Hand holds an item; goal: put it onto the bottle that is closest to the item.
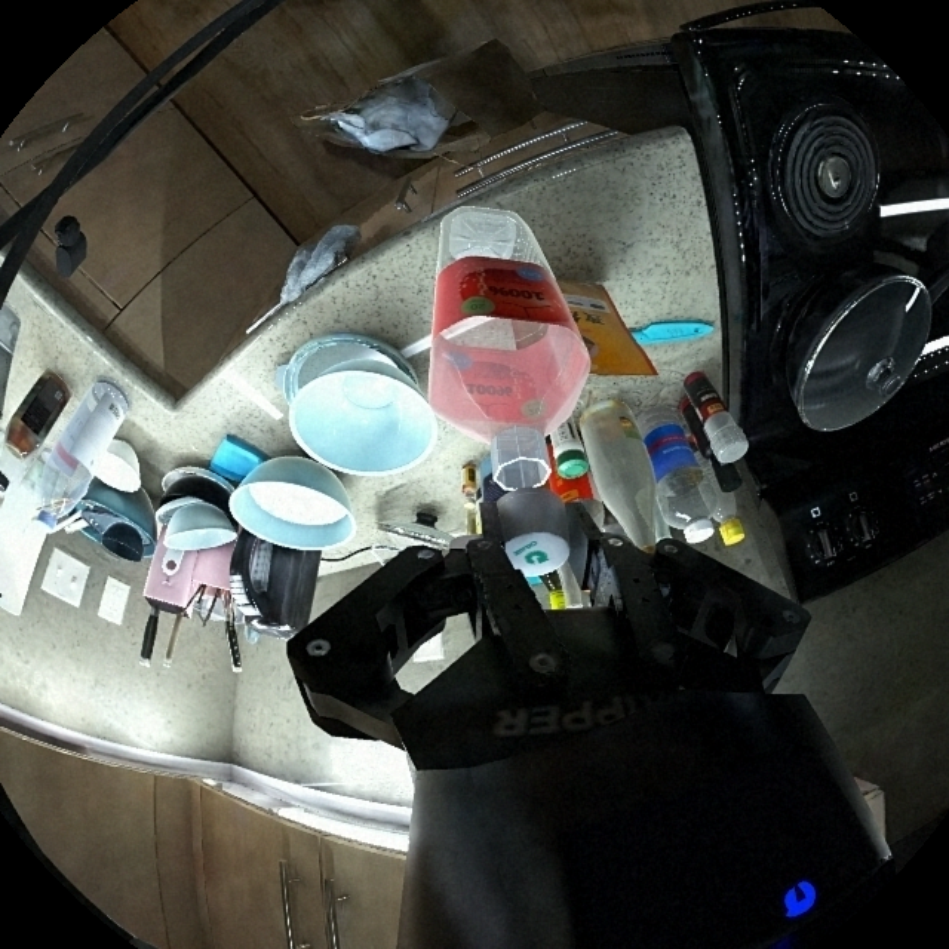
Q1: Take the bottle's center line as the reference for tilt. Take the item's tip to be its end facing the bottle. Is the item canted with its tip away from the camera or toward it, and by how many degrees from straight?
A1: Tip away from the camera, 13.2°
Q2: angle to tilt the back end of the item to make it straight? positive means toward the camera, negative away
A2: -13.2°
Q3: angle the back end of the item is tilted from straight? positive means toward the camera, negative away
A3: +13.2°
